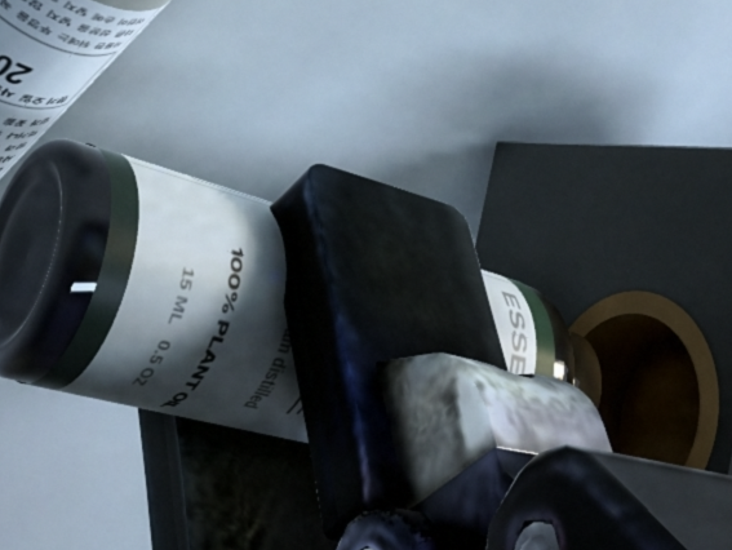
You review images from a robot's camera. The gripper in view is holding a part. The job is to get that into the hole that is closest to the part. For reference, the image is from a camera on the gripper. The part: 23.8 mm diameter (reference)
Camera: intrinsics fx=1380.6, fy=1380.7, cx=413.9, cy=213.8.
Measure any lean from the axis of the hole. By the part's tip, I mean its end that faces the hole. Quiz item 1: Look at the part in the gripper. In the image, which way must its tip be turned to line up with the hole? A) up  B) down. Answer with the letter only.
A
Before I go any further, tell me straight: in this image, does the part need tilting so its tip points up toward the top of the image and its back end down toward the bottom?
Yes
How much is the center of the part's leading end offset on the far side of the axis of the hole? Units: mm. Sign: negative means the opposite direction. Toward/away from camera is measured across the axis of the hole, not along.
4.3
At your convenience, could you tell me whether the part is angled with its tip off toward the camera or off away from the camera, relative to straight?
Toward
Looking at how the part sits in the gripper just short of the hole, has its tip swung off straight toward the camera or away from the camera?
Its tip has swung 2° toward the camera.
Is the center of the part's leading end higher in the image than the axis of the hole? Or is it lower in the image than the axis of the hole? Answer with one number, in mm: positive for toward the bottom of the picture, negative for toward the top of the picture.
-0.4
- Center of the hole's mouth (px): (622, 410)
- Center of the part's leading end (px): (555, 394)
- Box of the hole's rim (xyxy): [553, 313, 699, 510]
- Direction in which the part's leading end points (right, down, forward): [0.78, 0.27, 0.56]
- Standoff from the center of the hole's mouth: 7.6 mm
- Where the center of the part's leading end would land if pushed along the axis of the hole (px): (598, 402)
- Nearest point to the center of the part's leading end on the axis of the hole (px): (578, 402)
